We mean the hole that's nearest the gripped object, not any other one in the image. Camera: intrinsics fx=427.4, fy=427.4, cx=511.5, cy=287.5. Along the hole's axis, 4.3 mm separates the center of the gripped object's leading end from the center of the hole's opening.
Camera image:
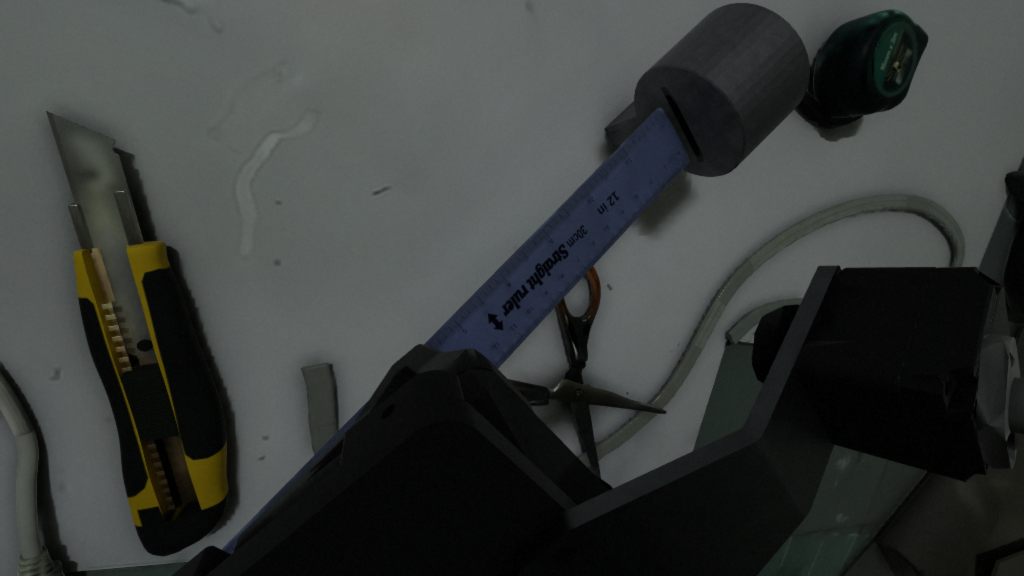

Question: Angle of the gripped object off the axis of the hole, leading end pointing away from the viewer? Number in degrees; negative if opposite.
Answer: 5
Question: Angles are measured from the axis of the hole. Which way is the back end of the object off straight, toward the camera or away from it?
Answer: Toward the camera, by 5°.
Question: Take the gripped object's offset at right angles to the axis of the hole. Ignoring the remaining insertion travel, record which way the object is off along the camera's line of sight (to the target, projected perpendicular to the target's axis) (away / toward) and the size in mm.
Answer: Away, 1.5 mm
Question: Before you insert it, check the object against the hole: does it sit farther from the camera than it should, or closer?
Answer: Farther
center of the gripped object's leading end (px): [676, 133]
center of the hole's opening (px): [684, 126]
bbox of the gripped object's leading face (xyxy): [660, 107, 690, 159]
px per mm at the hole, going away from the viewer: 1.4
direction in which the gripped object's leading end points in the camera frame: [0.68, -0.71, 0.19]
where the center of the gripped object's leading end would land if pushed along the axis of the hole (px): [682, 127]
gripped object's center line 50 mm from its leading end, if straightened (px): [601, 206]
